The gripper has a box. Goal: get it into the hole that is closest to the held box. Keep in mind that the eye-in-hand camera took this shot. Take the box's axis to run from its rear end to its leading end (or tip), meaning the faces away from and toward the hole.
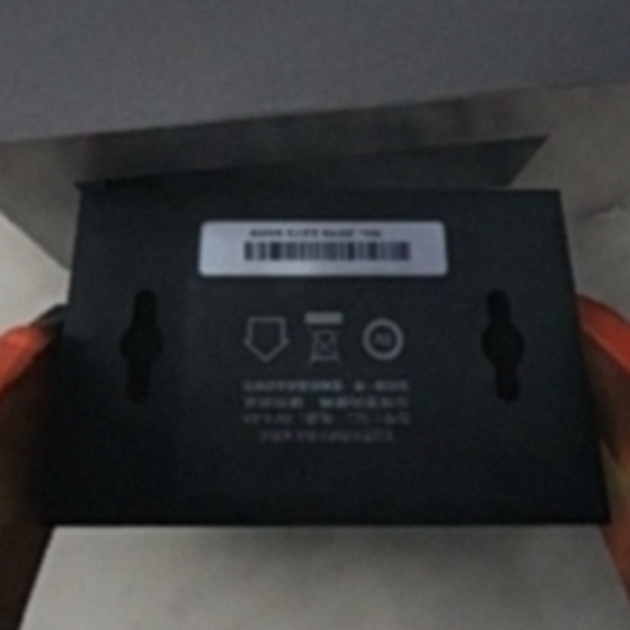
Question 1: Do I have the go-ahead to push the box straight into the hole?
Not yet. Tilt the box's rear end 7° right, pivoting on its leading end. Shift the box 1.7 mm closer to the camera. Then push it straight in.
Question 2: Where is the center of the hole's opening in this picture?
[314, 184]
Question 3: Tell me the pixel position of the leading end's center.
[319, 212]
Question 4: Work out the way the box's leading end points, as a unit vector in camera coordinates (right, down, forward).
[0.00, -0.93, 0.38]
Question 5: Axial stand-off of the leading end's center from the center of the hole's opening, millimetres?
5.0 mm
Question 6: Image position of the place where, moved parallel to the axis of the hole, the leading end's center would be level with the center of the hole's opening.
[315, 187]
